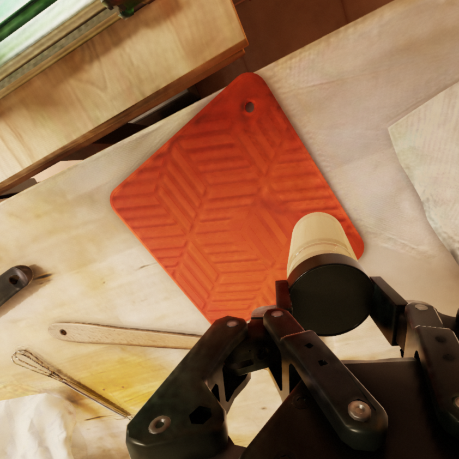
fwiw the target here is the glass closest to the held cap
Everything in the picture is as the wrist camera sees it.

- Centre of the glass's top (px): (324, 284)
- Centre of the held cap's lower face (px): (326, 290)
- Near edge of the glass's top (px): (319, 250)
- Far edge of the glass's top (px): (328, 316)
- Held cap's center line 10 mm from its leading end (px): (329, 300)
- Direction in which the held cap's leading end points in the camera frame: [-0.02, -0.46, 0.89]
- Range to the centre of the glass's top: 17.7 cm
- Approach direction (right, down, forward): [0.11, -0.36, 0.93]
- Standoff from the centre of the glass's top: 7.6 mm
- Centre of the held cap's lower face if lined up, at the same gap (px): (324, 290)
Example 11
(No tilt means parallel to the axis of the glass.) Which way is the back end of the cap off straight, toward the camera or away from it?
Away from the camera, by 8°.
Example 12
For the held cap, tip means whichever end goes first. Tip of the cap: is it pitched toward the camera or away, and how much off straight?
Toward, 8°
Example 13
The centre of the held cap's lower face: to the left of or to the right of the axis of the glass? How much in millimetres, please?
0.8 mm right
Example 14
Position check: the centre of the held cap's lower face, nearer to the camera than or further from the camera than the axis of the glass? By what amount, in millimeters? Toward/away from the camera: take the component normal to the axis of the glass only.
0.4 mm further
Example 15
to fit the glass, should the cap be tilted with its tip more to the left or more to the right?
right
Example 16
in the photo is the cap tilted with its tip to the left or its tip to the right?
left
